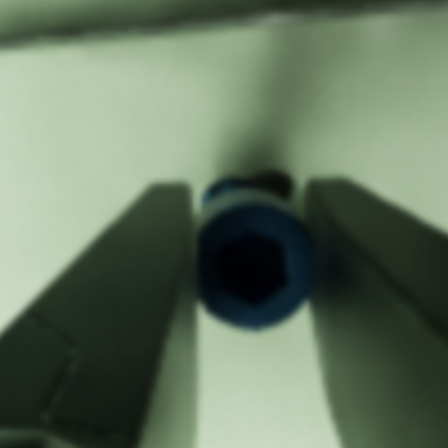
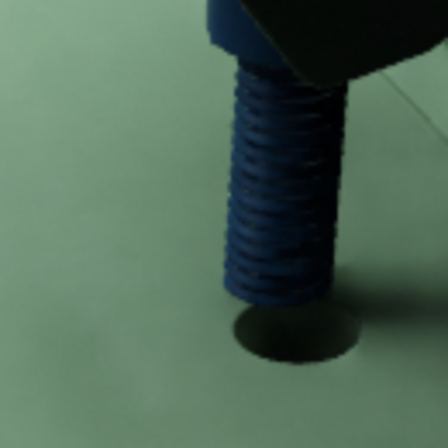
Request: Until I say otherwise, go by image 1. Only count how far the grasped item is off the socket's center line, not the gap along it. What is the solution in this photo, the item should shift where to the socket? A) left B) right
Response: B

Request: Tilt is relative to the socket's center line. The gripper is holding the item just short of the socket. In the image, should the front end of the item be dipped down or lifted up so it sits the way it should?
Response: up
